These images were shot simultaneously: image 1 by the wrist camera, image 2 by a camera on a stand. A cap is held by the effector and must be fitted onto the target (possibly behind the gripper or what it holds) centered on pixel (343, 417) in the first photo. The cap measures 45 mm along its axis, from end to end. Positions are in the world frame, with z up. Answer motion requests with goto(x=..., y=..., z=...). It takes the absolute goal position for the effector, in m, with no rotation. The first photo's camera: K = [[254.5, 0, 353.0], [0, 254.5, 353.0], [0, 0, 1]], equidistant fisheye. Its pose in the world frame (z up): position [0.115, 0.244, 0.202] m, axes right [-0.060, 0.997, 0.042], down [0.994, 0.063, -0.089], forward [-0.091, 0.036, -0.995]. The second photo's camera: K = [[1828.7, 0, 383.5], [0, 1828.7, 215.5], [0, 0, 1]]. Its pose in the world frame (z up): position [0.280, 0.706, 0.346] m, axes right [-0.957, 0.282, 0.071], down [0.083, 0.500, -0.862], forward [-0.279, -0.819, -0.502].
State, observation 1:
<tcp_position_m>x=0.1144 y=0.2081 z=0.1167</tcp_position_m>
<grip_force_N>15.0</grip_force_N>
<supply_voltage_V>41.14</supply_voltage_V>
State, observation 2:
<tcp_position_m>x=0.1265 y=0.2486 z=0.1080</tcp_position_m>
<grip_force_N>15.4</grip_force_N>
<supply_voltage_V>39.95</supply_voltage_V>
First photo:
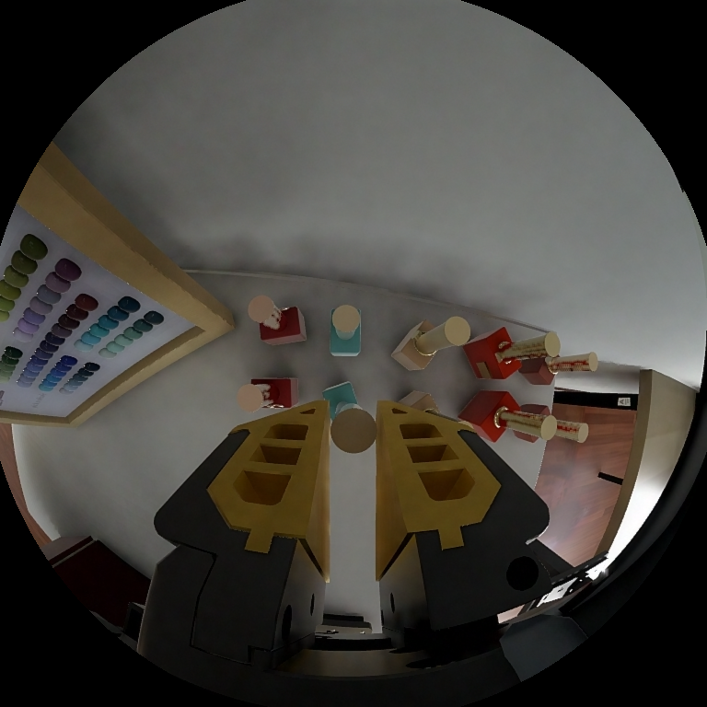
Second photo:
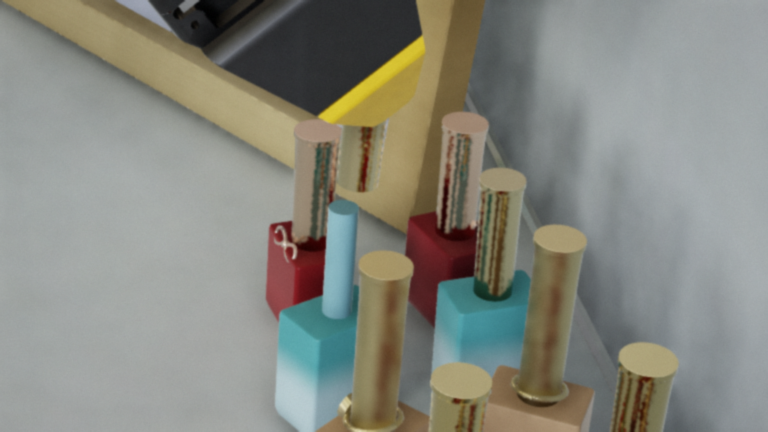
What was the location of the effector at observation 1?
x=0.1144 y=0.2081 z=0.1167
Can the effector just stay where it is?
goto(x=0.1265, y=0.2486, z=0.1080)
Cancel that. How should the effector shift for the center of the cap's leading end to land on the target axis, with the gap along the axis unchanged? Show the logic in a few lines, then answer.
Now at x=0.1265 y=0.2486 z=0.1080
Move by x=0.0025 y=-0.0037 z=0.0000
x: 0.1265 + 0.0025 = 0.1290
y: 0.2486 - 0.0037 = 0.2449
z: 0.1080 + 0.0000 = 0.1080
Answer: goto(x=0.1290, y=0.2449, z=0.1080)
